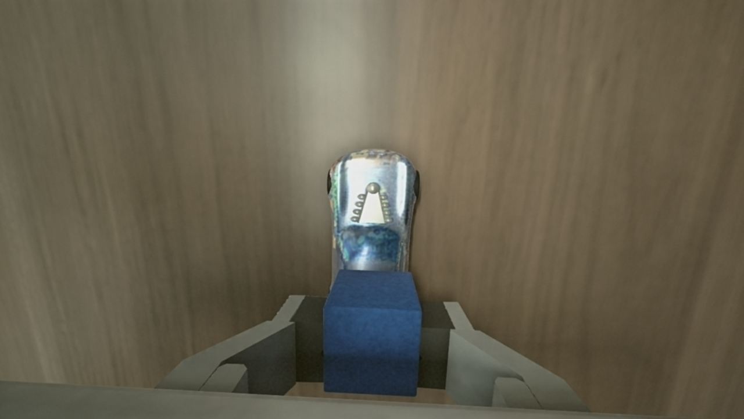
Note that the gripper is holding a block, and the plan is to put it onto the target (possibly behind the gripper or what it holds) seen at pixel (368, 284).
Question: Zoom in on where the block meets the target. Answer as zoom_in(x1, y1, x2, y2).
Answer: zoom_in(280, 190, 450, 360)
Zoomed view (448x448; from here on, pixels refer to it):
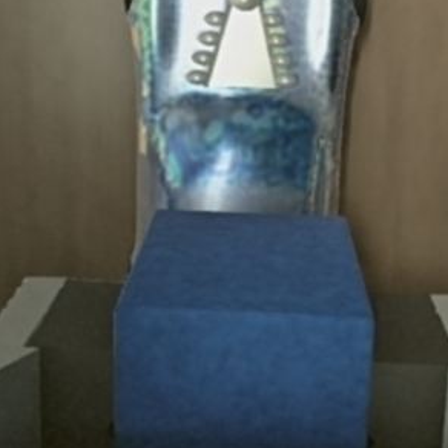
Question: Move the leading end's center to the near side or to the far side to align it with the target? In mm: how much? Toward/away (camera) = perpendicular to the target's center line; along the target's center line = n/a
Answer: Near side, 6 mm
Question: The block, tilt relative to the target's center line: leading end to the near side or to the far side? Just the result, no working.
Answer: Far side
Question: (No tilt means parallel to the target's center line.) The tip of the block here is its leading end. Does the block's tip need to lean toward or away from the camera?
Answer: It needs to lean toward the camera.
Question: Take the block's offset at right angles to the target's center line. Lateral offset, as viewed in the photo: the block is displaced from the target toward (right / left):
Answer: Right
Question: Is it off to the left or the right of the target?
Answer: right
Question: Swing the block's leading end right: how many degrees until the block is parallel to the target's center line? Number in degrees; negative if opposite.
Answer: 0
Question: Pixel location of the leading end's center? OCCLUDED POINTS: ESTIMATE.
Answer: (246,299)
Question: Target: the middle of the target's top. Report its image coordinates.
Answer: (234,250)
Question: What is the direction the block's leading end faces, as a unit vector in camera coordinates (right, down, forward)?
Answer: [0.03, -0.17, 0.98]
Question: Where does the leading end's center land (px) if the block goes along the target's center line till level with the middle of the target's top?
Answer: (247,292)
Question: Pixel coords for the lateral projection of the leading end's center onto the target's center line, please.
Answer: (233,256)
